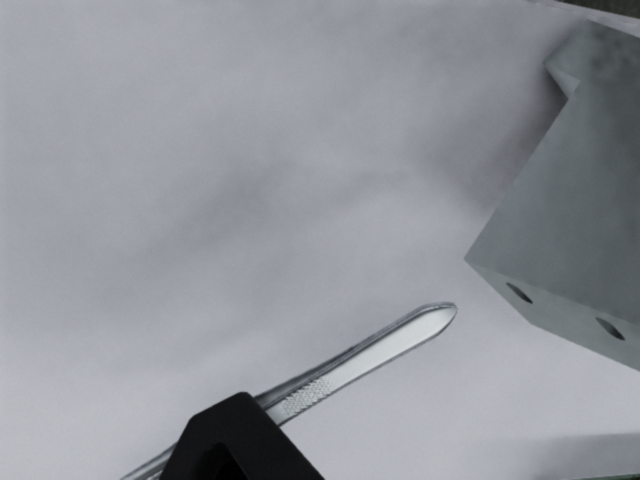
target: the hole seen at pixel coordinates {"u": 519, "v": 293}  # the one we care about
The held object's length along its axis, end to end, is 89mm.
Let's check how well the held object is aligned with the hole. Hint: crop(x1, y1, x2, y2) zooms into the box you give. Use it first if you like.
crop(290, 170, 600, 480)
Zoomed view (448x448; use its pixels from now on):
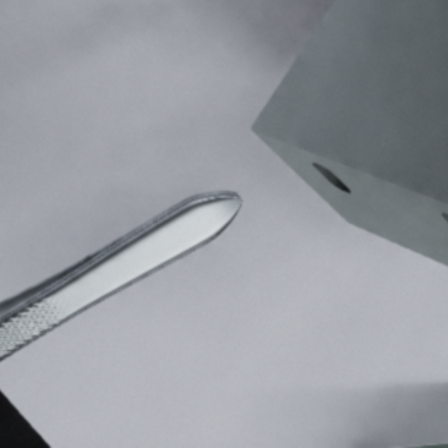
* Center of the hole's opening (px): (331, 178)
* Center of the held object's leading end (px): (239, 196)
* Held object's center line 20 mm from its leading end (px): (121, 263)
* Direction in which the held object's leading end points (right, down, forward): [0.86, -0.50, -0.05]
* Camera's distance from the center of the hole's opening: 15.9 cm
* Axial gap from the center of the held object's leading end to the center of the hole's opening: 9.9 mm
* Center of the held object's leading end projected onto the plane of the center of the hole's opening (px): (275, 141)
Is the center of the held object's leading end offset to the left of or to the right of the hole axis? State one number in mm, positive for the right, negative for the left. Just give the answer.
-9.6
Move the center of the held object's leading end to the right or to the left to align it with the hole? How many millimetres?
Right, 9.6 mm
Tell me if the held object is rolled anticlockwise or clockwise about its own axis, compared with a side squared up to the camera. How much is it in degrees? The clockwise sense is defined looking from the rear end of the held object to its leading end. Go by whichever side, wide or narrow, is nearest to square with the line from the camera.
Clockwise, 31°
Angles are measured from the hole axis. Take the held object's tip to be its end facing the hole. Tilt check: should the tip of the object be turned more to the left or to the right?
left
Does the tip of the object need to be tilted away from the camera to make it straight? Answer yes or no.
yes
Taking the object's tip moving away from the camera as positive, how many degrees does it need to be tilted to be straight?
4°
